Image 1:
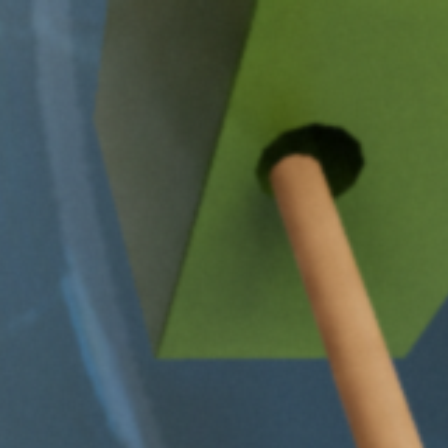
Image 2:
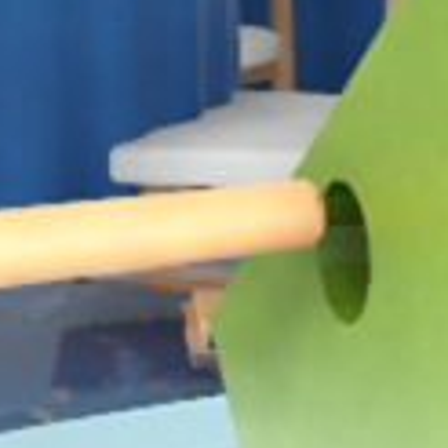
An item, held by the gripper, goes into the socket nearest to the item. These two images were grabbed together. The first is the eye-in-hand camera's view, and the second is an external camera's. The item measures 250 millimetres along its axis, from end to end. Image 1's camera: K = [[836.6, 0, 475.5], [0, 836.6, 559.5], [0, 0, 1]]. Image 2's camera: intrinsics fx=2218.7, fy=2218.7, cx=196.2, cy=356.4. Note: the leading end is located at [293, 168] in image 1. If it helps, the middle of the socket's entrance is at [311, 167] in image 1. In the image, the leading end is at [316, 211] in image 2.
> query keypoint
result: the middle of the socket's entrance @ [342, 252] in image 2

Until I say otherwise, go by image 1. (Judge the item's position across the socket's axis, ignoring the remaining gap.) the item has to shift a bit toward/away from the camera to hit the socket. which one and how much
away, 3 mm
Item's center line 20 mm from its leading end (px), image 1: [353, 343]
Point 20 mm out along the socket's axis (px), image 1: [365, 334]
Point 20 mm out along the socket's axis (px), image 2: [90, 274]
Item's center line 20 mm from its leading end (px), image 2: [63, 241]
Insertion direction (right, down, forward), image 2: [0.95, -0.10, 0.29]
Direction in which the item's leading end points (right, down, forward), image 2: [0.95, -0.13, 0.29]
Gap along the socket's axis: 2 mm
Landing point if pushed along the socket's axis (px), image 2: [340, 209]
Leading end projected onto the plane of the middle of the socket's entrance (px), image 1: [288, 153]
